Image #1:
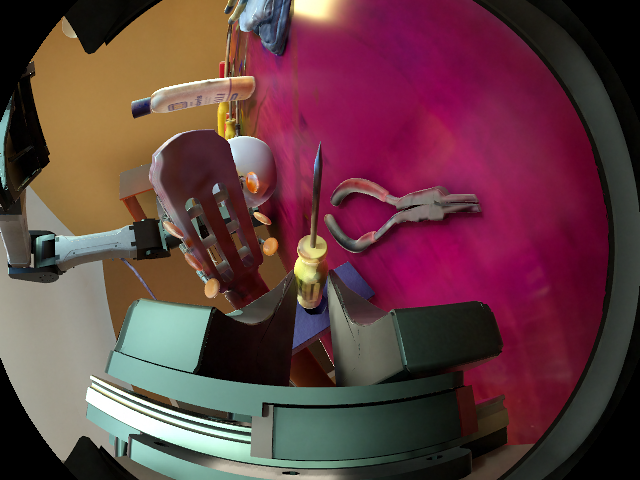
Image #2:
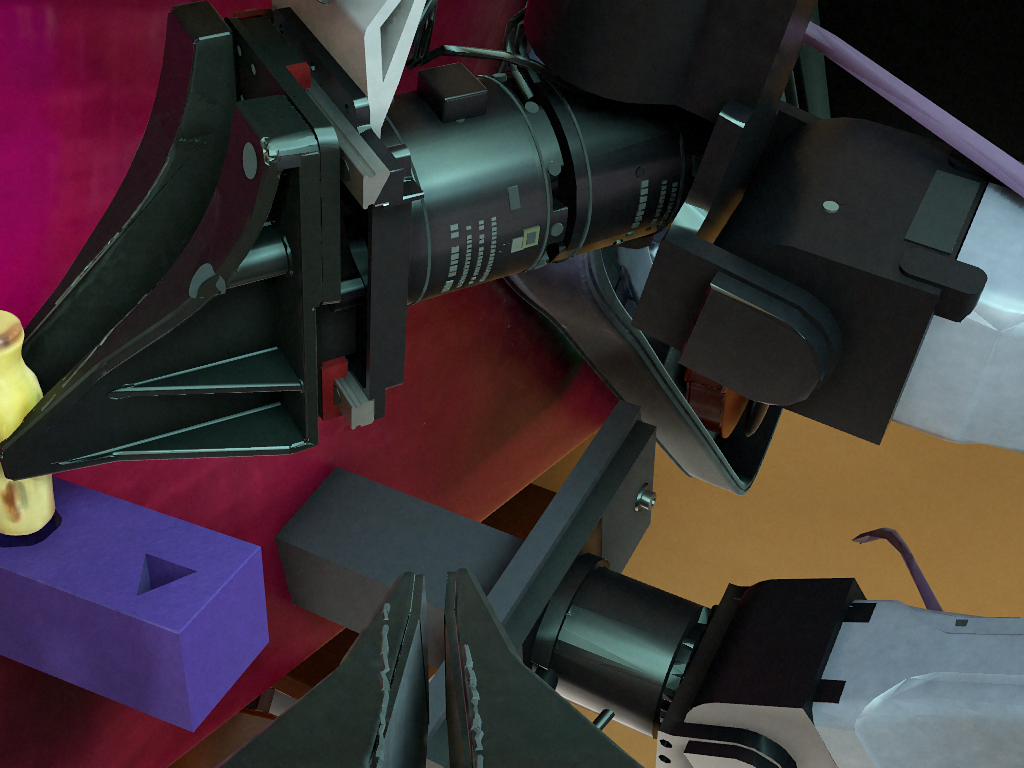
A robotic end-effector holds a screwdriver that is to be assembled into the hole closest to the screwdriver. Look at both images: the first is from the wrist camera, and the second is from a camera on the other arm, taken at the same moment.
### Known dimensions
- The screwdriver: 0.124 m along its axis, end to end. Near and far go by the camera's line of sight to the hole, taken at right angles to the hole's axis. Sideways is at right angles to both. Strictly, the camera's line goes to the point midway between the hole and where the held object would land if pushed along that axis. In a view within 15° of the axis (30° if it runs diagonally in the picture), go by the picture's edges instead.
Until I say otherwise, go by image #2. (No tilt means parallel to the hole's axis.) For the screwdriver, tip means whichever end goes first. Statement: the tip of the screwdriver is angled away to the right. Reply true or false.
false
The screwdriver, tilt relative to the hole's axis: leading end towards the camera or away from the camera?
Away
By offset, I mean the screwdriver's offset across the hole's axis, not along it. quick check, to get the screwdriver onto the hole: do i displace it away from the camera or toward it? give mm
away from the camera, 5 mm
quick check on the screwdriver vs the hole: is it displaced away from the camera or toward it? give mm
toward the camera, 5 mm
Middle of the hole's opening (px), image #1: (314, 302)
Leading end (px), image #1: (309, 298)
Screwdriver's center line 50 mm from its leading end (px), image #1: (311, 263)
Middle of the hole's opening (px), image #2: (23, 524)
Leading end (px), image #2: (22, 515)
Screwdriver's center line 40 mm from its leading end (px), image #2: (2, 408)
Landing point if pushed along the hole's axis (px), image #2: (26, 534)
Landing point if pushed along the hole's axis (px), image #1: (308, 302)
